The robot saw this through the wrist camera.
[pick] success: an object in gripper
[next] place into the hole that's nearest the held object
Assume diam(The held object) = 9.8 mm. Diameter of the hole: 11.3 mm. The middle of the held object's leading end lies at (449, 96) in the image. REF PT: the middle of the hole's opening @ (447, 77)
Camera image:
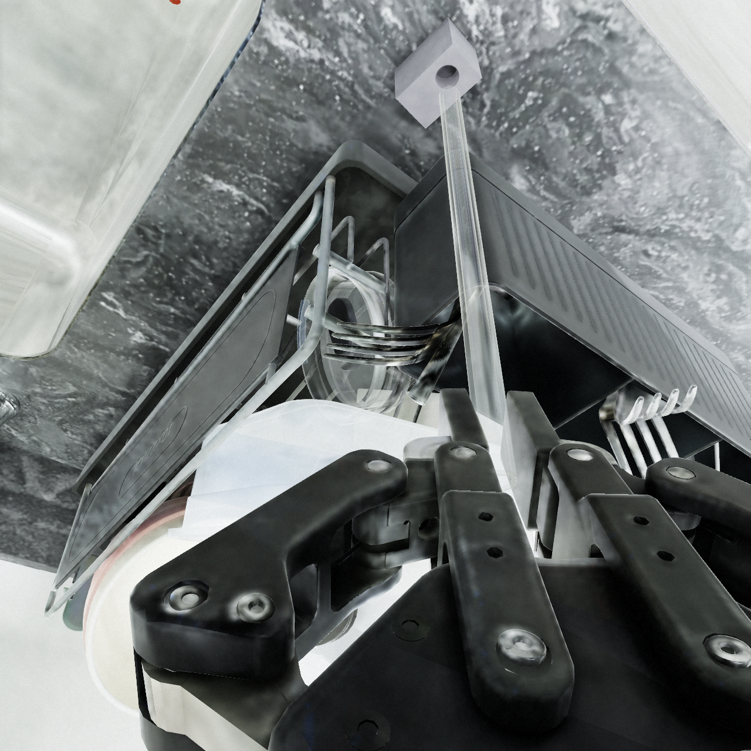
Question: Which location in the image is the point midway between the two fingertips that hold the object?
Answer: (487, 422)
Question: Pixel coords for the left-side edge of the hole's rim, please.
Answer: (435, 80)
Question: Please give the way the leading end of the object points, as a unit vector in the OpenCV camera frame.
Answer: [0.02, -0.77, 0.64]
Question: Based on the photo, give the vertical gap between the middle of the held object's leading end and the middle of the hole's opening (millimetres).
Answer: 10.4 mm
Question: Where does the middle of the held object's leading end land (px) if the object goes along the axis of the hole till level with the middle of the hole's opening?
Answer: (447, 86)
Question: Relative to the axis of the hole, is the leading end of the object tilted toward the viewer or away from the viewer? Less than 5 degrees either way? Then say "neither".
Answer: neither
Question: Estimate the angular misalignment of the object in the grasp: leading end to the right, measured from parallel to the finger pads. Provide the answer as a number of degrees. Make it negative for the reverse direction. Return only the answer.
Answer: 0
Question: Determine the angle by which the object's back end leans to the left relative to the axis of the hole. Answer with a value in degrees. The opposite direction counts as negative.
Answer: +1
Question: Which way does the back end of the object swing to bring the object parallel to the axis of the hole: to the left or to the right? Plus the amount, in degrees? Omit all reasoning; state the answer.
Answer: Right, 1 degree
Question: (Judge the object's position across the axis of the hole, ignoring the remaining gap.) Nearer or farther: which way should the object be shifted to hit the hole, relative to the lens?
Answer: Nearer
